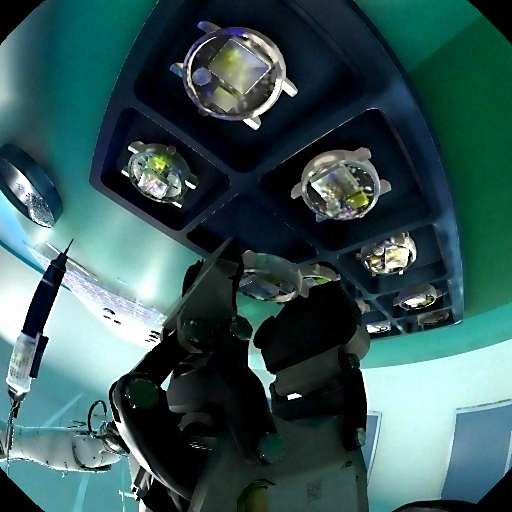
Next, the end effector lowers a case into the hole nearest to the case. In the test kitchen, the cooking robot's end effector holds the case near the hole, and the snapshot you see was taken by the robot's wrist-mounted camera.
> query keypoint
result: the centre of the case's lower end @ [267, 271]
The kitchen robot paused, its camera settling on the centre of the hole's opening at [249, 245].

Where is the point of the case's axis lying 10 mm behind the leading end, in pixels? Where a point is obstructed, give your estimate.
[263, 288]
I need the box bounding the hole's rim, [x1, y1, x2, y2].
[184, 189, 321, 278]
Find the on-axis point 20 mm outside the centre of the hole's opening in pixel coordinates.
[241, 273]
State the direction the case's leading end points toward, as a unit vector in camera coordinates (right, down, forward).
[0.20, -0.82, 0.53]
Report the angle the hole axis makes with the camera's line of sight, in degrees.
56
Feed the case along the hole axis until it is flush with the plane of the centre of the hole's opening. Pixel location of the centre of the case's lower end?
[273, 240]
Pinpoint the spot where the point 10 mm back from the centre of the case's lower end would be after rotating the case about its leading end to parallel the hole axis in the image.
[263, 288]
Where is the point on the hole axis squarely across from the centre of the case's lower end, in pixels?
[241, 274]
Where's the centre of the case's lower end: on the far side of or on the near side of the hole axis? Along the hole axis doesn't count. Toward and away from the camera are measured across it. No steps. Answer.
Near side
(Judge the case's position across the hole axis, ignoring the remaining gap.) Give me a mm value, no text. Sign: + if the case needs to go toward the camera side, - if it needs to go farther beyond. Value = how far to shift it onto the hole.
-10.6
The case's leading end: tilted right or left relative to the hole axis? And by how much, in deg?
0 deg
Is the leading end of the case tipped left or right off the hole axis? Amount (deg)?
0 deg
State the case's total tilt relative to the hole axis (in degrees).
0
